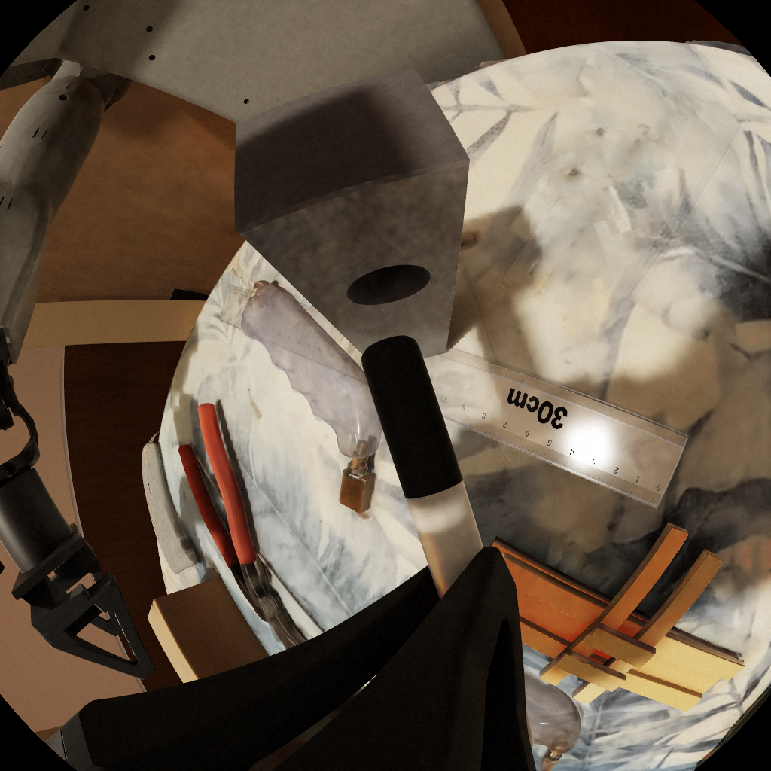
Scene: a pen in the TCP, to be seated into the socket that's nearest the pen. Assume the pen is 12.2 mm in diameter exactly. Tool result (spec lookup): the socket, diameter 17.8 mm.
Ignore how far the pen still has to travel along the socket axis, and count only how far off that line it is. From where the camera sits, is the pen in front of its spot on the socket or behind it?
behind
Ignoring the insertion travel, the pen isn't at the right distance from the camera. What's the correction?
Bring it closer to the camera.
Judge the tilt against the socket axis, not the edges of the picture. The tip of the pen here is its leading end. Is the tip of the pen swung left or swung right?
It's swung left.
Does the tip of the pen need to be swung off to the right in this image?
Yes.
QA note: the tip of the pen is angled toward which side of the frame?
Left
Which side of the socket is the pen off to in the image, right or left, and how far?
Left, 3 mm
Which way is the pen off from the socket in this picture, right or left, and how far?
Left, 3 mm
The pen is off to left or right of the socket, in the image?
Left
